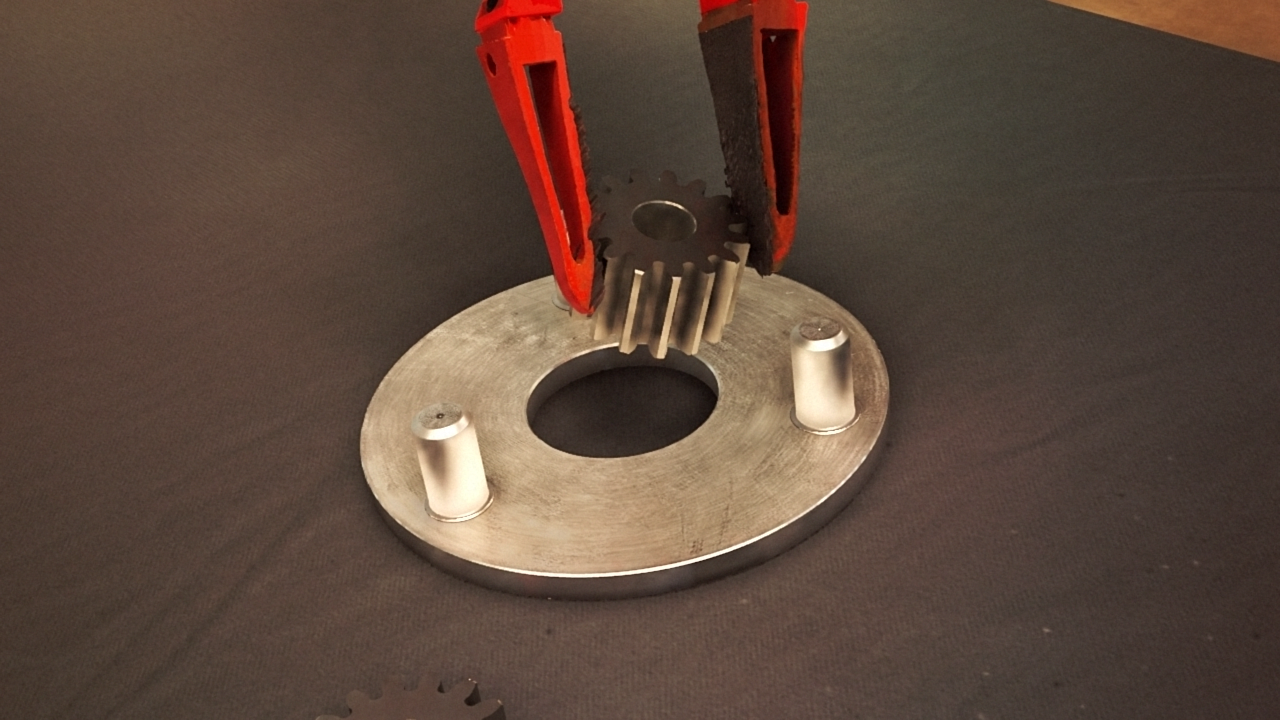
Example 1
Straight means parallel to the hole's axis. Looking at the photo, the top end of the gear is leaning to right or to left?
right
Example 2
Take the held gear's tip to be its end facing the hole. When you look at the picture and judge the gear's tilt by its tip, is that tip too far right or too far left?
The tip is too far left.
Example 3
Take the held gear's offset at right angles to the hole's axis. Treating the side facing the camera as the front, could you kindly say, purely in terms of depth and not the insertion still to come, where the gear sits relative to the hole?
In front of it
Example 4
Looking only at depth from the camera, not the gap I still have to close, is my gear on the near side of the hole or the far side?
It's on the near side.
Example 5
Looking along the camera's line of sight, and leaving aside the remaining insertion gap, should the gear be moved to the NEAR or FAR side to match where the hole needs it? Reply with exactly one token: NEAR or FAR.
FAR
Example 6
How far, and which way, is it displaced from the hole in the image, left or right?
10 mm right
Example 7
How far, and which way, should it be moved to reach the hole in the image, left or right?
10 mm left
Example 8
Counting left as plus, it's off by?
-10 mm
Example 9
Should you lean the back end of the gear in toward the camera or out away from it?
away
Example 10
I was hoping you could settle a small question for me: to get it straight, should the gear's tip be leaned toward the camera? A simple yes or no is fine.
Yes
